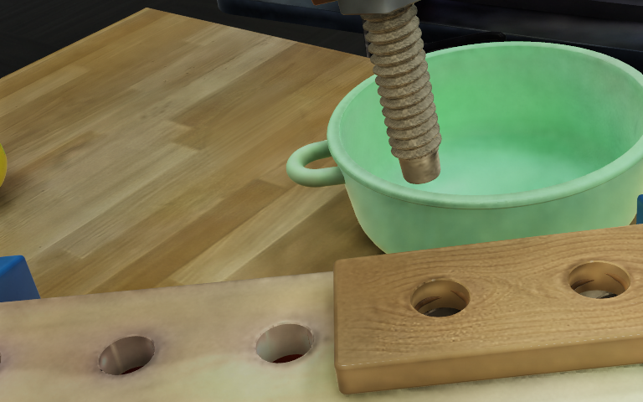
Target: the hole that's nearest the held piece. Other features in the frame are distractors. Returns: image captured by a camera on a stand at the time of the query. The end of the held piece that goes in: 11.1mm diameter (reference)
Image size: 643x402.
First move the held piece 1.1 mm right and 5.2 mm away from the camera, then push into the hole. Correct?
No. That move goes the wrong way. Tilt the held piece's upper end 5° right and 2° towards the camera, pivoting on its lower end. Shift the held piece 1.1 mm right and 5.2 mm towards the camera. Then guide it straight in.

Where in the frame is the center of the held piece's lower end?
(422, 175)

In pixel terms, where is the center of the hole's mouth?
(440, 297)

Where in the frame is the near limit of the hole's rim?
(442, 316)

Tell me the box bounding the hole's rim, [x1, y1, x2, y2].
[411, 279, 469, 316]

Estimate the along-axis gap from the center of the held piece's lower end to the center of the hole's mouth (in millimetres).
30.5 mm

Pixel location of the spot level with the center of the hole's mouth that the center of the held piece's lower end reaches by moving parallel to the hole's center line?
(434, 283)
